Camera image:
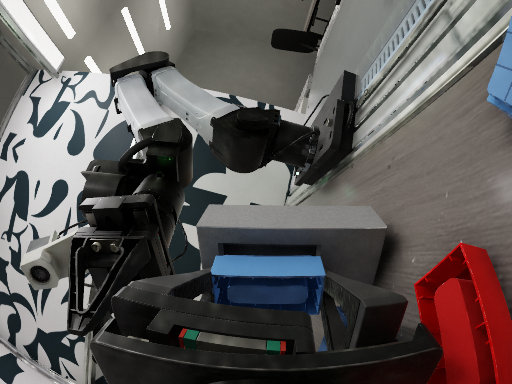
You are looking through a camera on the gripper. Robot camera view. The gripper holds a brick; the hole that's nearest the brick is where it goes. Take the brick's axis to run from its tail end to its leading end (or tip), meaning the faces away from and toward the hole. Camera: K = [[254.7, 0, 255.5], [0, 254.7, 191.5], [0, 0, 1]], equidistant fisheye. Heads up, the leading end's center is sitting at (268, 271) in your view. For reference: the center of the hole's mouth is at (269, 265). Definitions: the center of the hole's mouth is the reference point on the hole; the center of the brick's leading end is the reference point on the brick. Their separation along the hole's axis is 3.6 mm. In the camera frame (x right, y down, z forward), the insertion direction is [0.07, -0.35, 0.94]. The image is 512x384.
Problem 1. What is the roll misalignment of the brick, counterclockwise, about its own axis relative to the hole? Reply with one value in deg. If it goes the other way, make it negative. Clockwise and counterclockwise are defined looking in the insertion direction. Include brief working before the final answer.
Across its leading end, its midline runs from (223, 270) to (312, 271)
Matched to the hole, that would run from (223, 270) to (312, 271)
So it's rolled about 0°
Answer: 0
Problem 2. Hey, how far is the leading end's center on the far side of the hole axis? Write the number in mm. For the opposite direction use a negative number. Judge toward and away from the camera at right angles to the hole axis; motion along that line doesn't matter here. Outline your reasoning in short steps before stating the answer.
Leading end at (268, 271), hole at (269, 265)
Gap along the axis ≈ 3.6 mm
Pushed straight in, it lands at (268, 268)
Its miss has a component of 2.7 px farther from the camera
Scale that way ≈ 1.19 px/mm
Offset = 2.7 / 1.19 = 2.3 mm
Answer: 2.3
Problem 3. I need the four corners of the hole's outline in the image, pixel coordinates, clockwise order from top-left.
(217, 242), (321, 244), (316, 285), (222, 282)
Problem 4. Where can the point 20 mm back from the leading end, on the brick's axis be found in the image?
(267, 292)
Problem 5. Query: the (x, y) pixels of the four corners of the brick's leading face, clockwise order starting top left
(221, 254), (314, 254), (311, 286), (225, 285)
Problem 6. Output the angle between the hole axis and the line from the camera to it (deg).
37°
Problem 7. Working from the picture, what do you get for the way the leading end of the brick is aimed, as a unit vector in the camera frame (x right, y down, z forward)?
[0.06, -0.33, 0.94]
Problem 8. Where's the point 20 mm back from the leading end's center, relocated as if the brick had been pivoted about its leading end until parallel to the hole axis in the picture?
(266, 292)
